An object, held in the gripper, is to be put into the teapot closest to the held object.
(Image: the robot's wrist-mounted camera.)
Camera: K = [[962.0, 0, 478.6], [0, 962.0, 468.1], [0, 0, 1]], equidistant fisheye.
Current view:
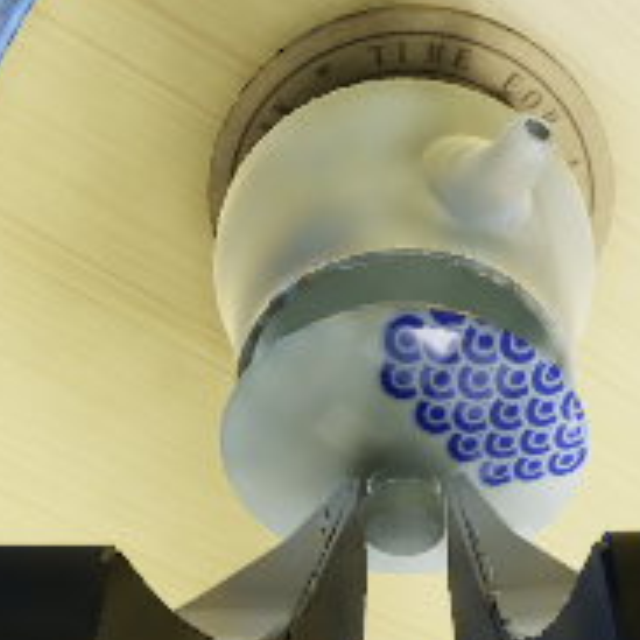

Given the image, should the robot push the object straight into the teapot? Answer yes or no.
No. Swing the object's rear end 5 degrees toward the camera, pivoting on its leading end. Then guide it straight in.
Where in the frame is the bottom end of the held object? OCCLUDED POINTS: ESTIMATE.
(404, 414)
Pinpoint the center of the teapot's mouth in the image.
(404, 401)
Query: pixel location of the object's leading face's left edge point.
(261, 415)
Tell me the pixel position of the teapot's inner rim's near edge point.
(404, 259)
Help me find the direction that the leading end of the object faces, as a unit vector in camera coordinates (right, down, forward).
[-0.05, -0.72, 0.69]
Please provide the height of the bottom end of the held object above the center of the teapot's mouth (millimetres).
3.8
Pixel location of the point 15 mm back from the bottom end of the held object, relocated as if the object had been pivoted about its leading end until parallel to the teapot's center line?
(404, 469)
